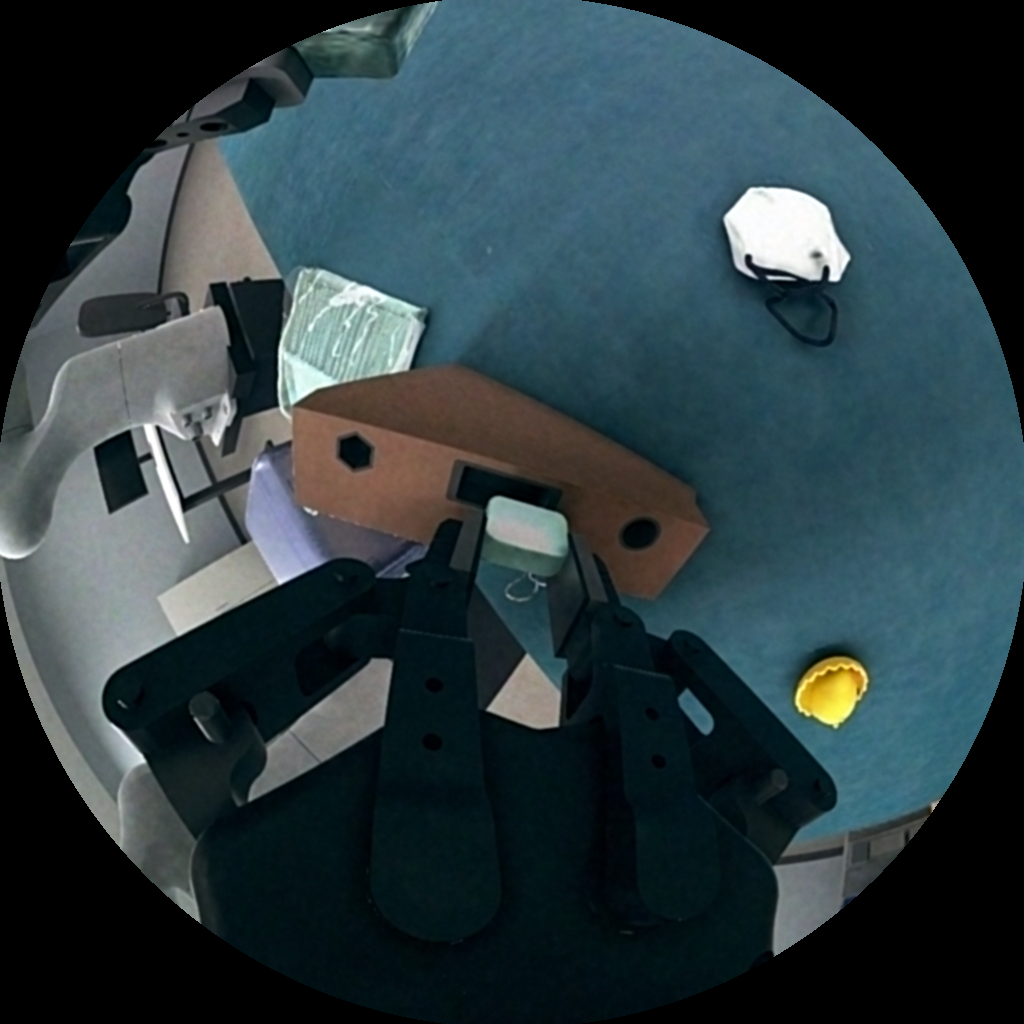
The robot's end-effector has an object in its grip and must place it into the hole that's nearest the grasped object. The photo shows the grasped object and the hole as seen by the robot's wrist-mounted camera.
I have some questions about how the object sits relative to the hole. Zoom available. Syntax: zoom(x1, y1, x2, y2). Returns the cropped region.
zoom(390, 400, 640, 650)
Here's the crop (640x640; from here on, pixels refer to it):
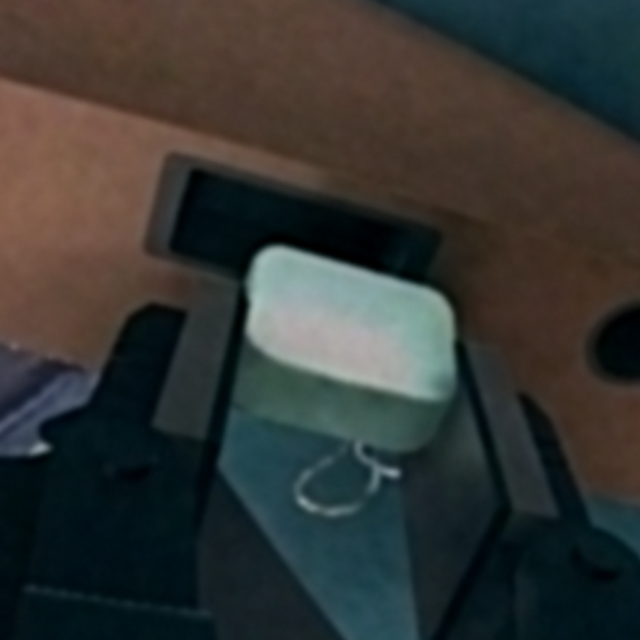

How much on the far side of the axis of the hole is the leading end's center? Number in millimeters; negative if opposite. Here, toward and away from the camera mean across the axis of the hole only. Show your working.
Leading end at x=346, y=296, hole at x=290, y=241
Gap along the axis ≈ 3.6 mm
Pushed straight in, it lands at x=346, y=280
Its miss has a component of 34.7 px to the far side
Scale that way ≈ 6.11 px/mm
Offset = 34.7 / 6.11 = 5.7 mm
Final answer: 5.7

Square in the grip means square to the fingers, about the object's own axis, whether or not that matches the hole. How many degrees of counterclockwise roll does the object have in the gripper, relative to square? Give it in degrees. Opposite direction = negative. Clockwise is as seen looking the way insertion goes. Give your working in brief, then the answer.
Across its leading end, its midline runs from x=253, y=269 to x=436, y=321
Square in the fingers, that would run from x=252, y=271 to x=437, y=320
So it's rolled about 1° clockwise
Final answer: -1

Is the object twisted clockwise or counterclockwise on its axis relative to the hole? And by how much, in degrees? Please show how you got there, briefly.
Across its leading end, its midline runs from x=253, y=269 to x=436, y=321
Matched to the hole, that would run from x=253, y=268 to x=436, y=323
So it's rolled about 1° counterclockwise
Final answer: 1 degree counterclockwise

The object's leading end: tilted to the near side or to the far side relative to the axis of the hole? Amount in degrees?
1 degree to the far side

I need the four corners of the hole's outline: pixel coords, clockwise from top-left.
x=190, y=165, x=418, y=232, x=382, y=311, x=167, y=251

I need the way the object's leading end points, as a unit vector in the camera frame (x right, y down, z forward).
[0.07, -0.57, 0.82]

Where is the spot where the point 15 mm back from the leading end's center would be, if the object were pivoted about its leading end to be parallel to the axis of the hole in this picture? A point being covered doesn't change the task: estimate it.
x=344, y=370

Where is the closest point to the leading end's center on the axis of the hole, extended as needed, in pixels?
x=288, y=257

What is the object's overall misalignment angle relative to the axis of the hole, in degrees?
2
